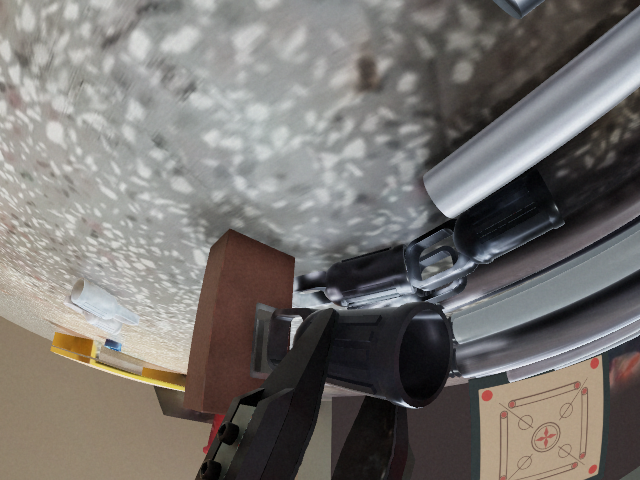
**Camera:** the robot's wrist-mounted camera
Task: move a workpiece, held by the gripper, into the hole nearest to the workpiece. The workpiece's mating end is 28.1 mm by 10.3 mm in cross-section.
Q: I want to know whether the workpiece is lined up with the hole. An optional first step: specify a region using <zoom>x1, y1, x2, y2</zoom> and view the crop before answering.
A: <zoom>210, 120, 490, 400</zoom>
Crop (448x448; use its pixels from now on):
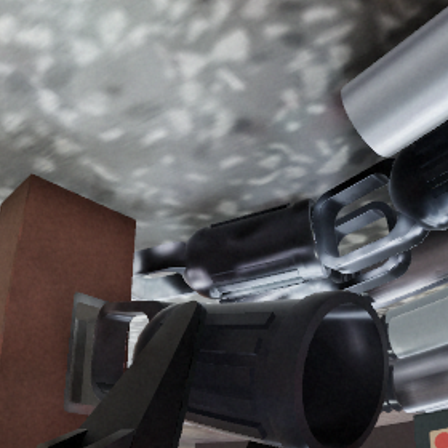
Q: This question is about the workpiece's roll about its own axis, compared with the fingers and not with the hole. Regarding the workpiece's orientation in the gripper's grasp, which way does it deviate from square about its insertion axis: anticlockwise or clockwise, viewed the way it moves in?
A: Anticlockwise
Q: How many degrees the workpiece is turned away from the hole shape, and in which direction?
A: 7° counterclockwise
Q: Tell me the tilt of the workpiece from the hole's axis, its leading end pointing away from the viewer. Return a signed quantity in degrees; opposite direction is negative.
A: +10
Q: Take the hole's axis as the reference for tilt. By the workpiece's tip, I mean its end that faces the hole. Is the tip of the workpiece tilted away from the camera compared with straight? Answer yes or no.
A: yes
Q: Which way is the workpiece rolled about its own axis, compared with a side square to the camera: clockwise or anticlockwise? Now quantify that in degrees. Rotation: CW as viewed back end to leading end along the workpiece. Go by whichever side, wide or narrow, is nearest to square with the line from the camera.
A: Anticlockwise, 6 degrees
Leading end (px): (106, 350)
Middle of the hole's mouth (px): (91, 354)
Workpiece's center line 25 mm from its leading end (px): (153, 358)
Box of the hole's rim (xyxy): [67, 301, 113, 407]
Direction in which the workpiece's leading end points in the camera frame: [-0.59, 0.20, 0.78]
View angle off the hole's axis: 34 degrees
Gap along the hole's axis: 7.6 mm
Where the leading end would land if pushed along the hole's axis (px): (92, 354)
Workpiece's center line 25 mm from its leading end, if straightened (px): (161, 335)
